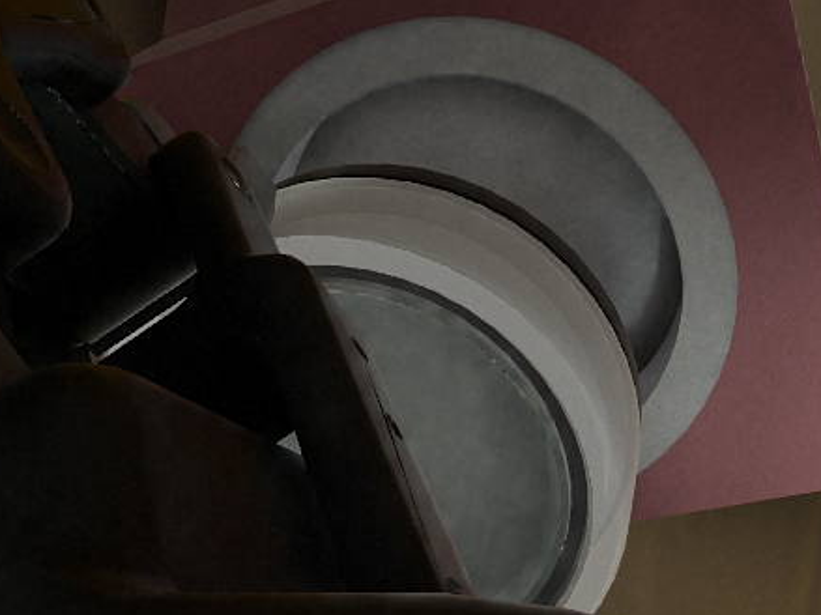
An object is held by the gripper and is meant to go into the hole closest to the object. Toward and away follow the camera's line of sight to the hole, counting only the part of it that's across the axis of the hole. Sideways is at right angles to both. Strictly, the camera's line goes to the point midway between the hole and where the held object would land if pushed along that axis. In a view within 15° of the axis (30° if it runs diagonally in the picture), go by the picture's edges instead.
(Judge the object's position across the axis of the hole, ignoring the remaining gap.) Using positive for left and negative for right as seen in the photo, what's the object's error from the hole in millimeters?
+1.8 mm
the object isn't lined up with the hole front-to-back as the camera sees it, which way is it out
back, away from the camera
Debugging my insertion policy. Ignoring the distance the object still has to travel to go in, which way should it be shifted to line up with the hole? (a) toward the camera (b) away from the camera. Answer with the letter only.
a
